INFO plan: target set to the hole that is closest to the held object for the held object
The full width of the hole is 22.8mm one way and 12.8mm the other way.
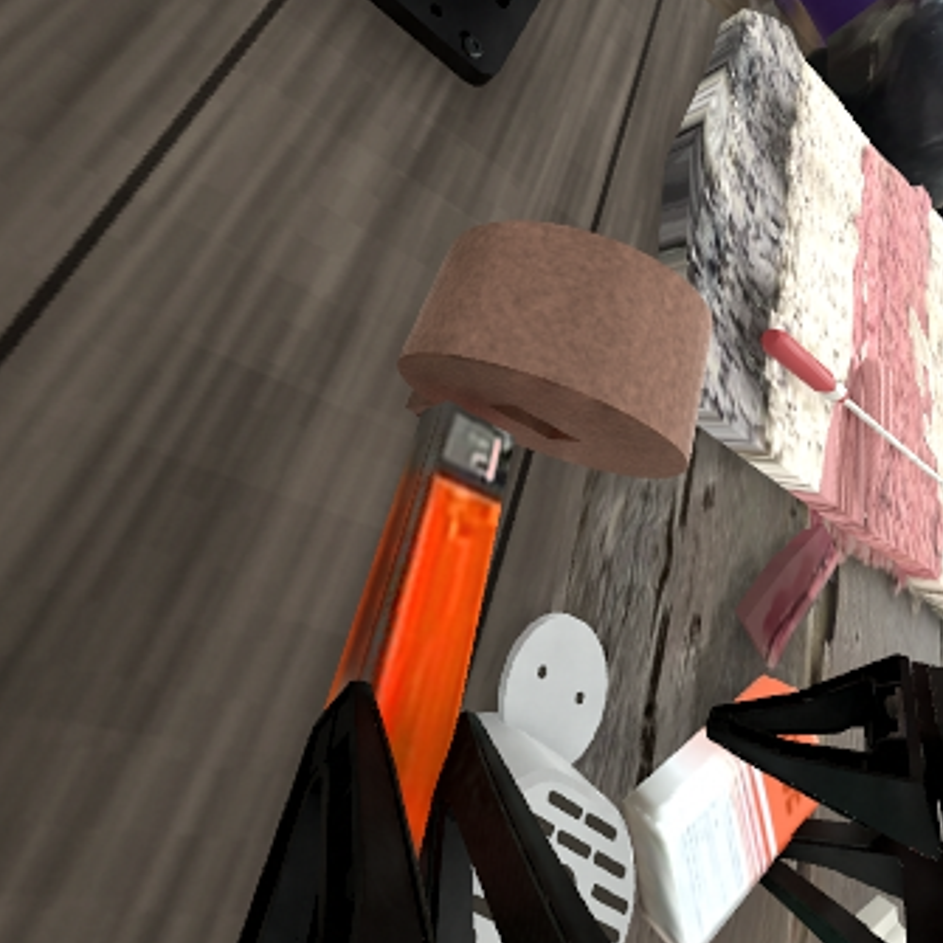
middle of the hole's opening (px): (532, 422)
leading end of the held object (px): (469, 423)
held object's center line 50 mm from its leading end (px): (407, 655)
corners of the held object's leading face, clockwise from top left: (423, 410), (448, 399), (515, 436), (487, 444)
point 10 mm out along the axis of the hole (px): (520, 462)
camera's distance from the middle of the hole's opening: 14.1 cm
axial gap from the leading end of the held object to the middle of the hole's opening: 0.50 cm
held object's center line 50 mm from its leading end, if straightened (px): (386, 643)
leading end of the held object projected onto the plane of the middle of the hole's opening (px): (475, 405)

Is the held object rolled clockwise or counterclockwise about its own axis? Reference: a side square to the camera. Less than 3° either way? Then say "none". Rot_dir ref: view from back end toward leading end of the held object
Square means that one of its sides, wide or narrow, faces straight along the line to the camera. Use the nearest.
clockwise

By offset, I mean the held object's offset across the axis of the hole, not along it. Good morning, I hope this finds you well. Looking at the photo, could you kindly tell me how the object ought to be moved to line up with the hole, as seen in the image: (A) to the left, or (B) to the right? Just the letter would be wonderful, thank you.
B

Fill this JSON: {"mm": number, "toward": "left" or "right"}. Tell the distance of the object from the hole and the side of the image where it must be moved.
{"mm": 15.3, "toward": "right"}

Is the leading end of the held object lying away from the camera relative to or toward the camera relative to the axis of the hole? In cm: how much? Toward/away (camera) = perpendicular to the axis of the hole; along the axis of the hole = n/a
Can't tell exactly from this view: somewhere between 0.20 cm away and 1.60 cm away. I'd look again from closer, or from another side.

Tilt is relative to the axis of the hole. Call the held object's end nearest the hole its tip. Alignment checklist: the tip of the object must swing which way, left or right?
right

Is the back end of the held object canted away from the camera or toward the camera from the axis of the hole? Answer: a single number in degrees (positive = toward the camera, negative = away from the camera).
12

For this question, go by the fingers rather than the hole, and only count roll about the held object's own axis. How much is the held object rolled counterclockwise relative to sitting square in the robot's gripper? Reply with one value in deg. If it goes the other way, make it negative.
0
